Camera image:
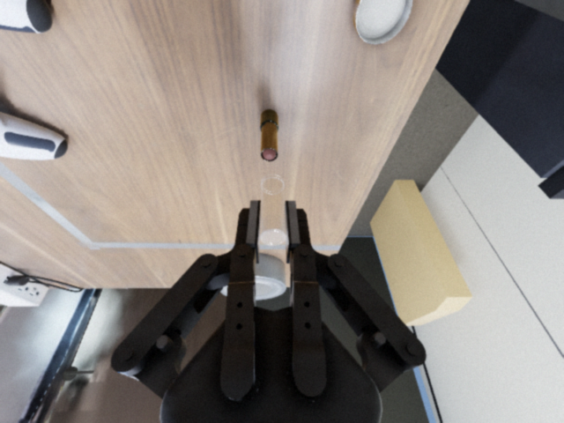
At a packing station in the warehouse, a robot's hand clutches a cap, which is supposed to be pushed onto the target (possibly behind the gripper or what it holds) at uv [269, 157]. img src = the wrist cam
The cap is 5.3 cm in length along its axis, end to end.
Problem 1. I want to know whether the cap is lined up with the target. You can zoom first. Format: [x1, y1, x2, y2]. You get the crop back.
[230, 130, 330, 230]
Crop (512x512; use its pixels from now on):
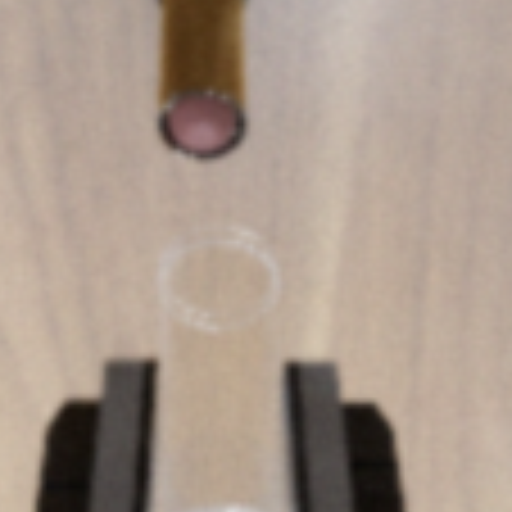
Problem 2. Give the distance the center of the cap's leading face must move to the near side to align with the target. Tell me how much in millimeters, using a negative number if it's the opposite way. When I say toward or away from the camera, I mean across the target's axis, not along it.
-0.1
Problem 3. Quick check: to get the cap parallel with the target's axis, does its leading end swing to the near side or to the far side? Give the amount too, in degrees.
Near side, 4°
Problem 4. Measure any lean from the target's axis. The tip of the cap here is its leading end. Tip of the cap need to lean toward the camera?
Yes
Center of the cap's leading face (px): (218, 272)
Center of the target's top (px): (202, 138)
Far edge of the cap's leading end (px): (218, 315)
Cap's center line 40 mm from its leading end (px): (220, 476)
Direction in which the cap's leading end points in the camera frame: [-0.03, -0.74, 0.67]
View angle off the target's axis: 40°
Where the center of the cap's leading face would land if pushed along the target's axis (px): (216, 137)
